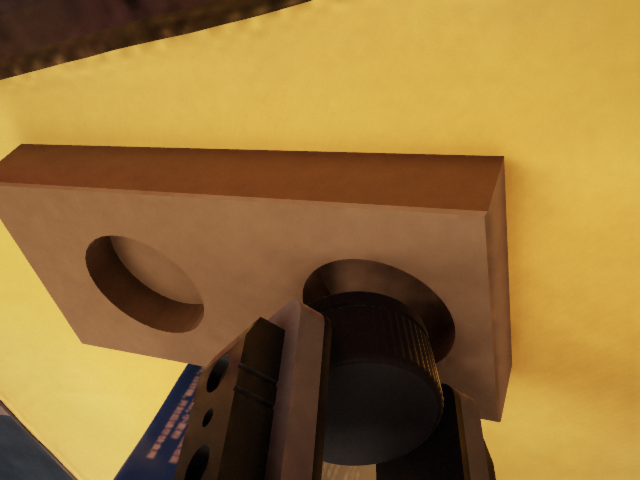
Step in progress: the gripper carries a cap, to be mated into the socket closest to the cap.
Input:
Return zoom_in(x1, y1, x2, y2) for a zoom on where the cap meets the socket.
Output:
zoom_in(240, 170, 530, 460)
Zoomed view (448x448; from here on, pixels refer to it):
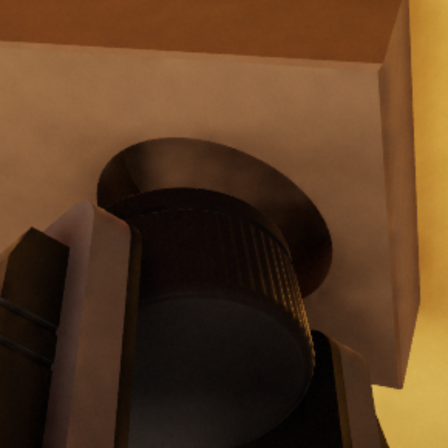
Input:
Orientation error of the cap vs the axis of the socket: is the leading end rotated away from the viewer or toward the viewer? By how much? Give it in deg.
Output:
away, 14°
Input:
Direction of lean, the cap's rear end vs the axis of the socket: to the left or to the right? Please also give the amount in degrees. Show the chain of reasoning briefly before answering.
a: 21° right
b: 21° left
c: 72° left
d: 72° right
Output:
Leading end at (173, 275)
10 mm back along its center line: (181, 334)
If it were straight, that would be at (147, 338)
The difference has a component of 29.7 px to the right
At about 8.31 px/mm, that's 29.7 / 8.31 = 3.6 mm
Its rear end leans asin(3.6 / 10) = 21° that way, so its leading end points to the left
=> a
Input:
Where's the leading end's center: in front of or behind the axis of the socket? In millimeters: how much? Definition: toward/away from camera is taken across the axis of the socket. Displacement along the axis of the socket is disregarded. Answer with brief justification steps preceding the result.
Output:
Leading end at (173, 275), socket at (210, 229)
Gap along the axis ≈ 7.5 mm
Pushed straight in, it lands at (192, 233)
Its miss has a component of 11.0 px away from the viewer
Scale that way ≈ 4.67 px/mm
Offset = 11.0 / 4.67 = 2.4 mm
=> behind, 2.4 mm
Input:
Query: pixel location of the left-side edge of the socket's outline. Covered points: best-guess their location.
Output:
(98, 181)
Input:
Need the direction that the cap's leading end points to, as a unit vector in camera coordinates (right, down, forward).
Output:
[-0.05, -0.57, 0.82]
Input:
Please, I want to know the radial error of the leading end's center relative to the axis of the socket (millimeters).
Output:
3.1 mm
